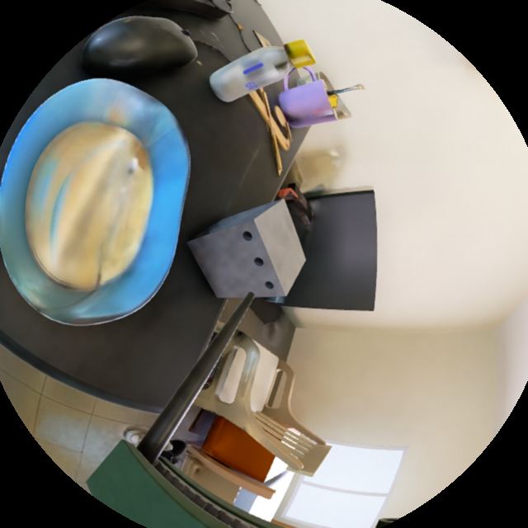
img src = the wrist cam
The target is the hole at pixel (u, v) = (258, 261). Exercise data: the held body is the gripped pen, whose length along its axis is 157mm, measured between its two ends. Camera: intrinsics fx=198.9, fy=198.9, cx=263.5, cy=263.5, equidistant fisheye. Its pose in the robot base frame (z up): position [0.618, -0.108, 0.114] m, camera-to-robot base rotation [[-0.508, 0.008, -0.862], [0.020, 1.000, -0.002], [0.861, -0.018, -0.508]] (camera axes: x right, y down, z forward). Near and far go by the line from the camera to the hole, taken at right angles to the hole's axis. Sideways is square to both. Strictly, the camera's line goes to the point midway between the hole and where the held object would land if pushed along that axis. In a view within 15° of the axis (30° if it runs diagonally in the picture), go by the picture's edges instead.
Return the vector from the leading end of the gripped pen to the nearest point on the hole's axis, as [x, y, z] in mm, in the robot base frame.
[3.2, -5.5, -4.4]

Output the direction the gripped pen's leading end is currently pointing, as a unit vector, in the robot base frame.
[-0.86, -0.50, -0.09]
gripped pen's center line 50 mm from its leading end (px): (196, 378)
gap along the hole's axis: 20.4 mm

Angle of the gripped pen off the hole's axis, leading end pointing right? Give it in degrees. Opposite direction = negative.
-3

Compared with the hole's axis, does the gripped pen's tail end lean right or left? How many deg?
right, 3°

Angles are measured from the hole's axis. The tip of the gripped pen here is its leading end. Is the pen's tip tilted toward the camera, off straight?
No.

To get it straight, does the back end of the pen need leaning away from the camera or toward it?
Away from the camera
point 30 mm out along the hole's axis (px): (229, 294)
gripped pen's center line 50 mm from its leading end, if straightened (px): (188, 375)
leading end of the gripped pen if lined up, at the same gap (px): (240, 282)

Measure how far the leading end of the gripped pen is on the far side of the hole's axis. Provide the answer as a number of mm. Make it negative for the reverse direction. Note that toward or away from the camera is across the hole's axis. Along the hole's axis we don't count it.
+0.9
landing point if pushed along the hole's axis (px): (268, 271)

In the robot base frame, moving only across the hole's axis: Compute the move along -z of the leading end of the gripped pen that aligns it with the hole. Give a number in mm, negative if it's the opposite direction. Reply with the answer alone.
+4.4

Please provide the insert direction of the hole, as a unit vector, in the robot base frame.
[-0.86, -0.51, 0.00]
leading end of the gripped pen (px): (251, 293)
